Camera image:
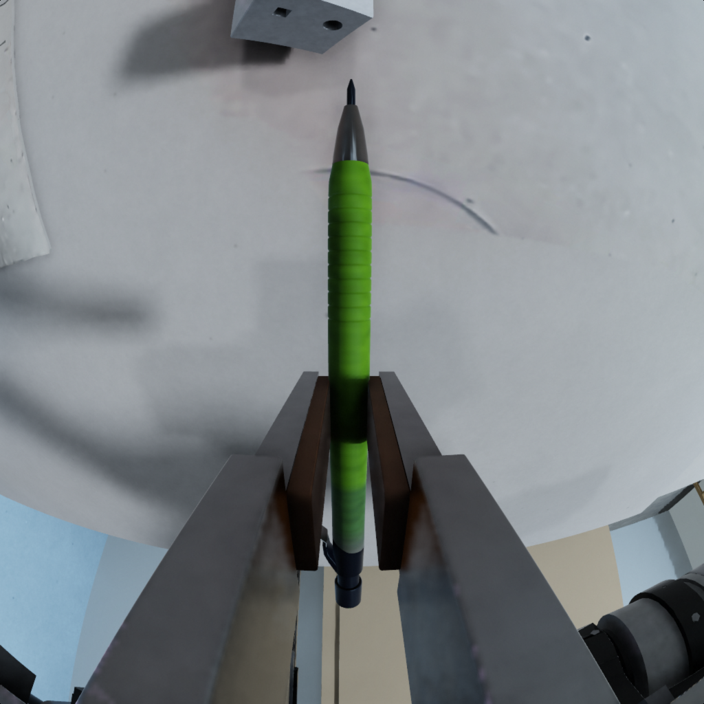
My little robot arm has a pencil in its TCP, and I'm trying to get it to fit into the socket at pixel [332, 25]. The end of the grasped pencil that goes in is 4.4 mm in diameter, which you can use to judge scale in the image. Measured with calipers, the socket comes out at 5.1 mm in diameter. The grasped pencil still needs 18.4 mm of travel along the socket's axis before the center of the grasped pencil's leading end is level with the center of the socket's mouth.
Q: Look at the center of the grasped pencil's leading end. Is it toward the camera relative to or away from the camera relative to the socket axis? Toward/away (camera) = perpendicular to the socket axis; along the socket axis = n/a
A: toward
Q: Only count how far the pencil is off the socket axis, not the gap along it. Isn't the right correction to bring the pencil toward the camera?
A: No
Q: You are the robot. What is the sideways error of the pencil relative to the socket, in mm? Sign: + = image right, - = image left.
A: +4.8 mm
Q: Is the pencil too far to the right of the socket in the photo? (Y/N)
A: Y
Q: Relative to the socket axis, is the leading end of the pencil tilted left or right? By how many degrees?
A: 0 deg
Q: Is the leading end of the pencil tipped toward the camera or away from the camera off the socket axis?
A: away
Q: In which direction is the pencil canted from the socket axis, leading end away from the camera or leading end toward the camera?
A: away
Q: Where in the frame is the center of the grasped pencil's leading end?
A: [351, 79]
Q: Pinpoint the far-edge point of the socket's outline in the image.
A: [332, 30]
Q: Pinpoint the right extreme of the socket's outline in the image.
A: [342, 25]
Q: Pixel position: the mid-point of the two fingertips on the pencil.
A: [348, 403]
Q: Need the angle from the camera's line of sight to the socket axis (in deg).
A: 55 deg
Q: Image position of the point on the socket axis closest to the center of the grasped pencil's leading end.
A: [330, 82]
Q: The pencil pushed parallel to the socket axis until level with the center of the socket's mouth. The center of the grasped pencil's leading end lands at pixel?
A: [351, 21]
